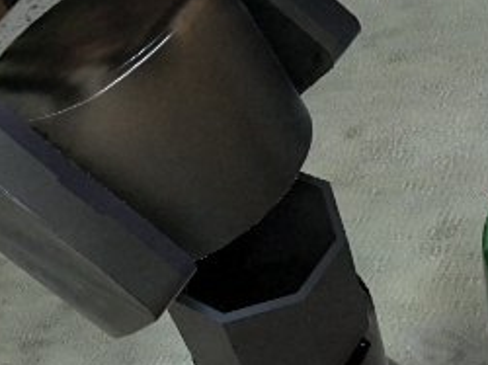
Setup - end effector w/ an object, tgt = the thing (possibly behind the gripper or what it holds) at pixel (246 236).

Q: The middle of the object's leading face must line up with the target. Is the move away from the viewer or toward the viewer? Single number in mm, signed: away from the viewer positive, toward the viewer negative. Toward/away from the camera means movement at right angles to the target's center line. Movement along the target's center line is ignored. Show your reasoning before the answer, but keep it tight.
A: Lower end at [200, 176], target at [246, 236]
Gap along the axis ≈ 11.9 mm
Pushed straight on, it lands at [222, 232]
Its miss has a component of 12.5 px away from the viewer
Scale that way ≈ 5.27 px/mm
Offset = 12.5 / 5.27 = 2.4 mm
=> -2.4
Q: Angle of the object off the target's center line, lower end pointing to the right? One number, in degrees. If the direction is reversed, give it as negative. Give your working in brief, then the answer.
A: Lower end at [200, 176]
20 mm back along its center line: [115, 61]
If it were straight, that would be at [154, 63]
The difference has a component of 36.1 px to the left
At about 8.43 px/mm, that's 36.1 / 8.43 = 4.3 mm
Its back end leans asin(4.3 / 20) = 12° that way, so its lower end points to the right
=> 12
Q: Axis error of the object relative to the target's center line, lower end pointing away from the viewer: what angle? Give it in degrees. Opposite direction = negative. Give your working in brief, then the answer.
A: If it were straight, the object would be seen about 46° from end-on
It's seen about 60° from end-on
Its back end leans 60 - 46 = 14° away from the viewer, so its lower end points toward the viewer
=> -14
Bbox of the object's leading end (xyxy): [92, 92, 313, 275]
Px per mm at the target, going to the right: 7.1
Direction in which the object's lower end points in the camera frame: [0.46, 0.71, 0.53]
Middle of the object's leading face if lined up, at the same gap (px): [225, 180]
